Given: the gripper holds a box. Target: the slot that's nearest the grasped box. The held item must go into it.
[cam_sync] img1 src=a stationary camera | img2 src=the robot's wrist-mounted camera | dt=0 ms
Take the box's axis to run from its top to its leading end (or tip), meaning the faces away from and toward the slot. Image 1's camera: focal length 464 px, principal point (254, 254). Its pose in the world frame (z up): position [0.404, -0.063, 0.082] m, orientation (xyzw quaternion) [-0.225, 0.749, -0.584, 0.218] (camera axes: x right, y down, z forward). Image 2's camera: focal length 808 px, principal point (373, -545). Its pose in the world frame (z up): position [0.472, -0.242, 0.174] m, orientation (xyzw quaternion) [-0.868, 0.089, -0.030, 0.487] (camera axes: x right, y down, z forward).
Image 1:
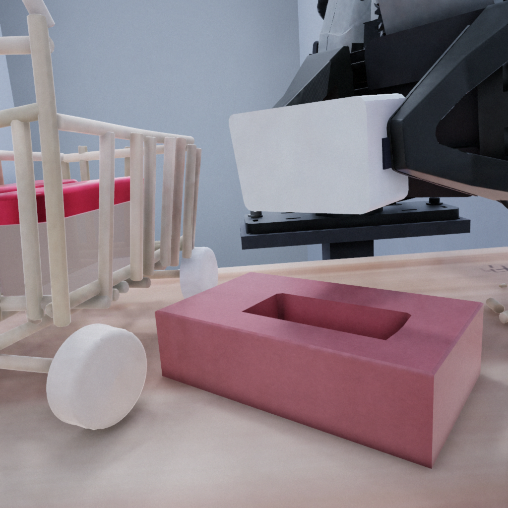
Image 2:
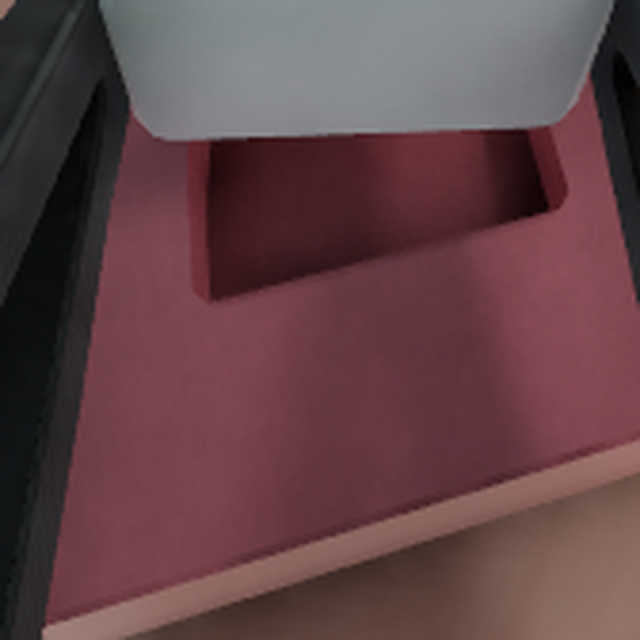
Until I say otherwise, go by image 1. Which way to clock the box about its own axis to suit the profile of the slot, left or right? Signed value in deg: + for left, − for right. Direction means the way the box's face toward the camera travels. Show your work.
Across its leading end, its midline runs from (268, 204) to (386, 210)
Matched to the slot, that would run from (261, 206) to (392, 207)
So it's rolled about 9° left
Answer: -9
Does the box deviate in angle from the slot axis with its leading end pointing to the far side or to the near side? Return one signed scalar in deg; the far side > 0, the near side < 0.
3
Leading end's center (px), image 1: (321, 207)
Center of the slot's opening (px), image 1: (324, 312)
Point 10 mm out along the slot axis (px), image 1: (324, 284)
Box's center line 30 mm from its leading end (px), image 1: (314, 109)
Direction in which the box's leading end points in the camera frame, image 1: [0.11, 0.96, 0.26]
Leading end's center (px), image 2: (362, 29)
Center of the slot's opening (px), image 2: (370, 145)
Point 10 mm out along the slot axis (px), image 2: (368, 117)
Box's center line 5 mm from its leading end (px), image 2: (360, 6)
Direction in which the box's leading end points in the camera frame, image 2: [0.03, 0.88, 0.47]
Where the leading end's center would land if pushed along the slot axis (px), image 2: (372, 146)
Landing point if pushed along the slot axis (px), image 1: (324, 312)
